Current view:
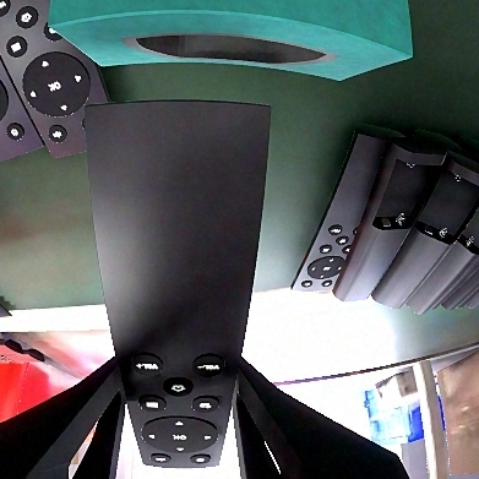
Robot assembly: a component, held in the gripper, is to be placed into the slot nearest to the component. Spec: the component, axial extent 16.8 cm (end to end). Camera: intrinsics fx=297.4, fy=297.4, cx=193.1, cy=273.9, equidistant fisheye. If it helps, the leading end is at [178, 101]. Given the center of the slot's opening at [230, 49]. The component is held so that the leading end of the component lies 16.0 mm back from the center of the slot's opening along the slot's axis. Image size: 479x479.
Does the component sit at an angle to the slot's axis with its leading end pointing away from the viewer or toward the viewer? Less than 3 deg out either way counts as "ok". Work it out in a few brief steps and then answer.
If it were straight, the component would be seen about 81° from end-on
It's seen about 87° from end-on
Its rear end leans 87 - 81 = 6° away from the viewer, so its leading end points toward the viewer
Final answer: toward

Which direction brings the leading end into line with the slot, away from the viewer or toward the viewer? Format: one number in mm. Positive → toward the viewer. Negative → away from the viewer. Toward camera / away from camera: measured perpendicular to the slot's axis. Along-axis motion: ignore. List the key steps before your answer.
Leading end at [178, 101], slot at [230, 49]
Gap along the axis ≈ 16.0 mm
Pushed straight in, it lands at [179, 41]
Its miss has a component of 6.1 px toward the viewer
Scale that way ≈ 1.23 px/mm
Offset = 6.1 / 1.23 = 5.0 mm
Final answer: -5.0

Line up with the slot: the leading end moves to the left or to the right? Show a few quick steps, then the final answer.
Leading end at [178, 101], slot at [230, 49]
Gap along the axis ≈ 16.0 mm
Pushed straight in, it lands at [179, 41]
Its miss has a component of 51.3 px to the left
Scale that way ≈ 4.03 px/mm
Offset = 51.3 / 4.03 = 12.7 mm
Final answer: right
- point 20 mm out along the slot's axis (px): [229, 120]
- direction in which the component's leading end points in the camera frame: [0.02, -0.87, -0.50]
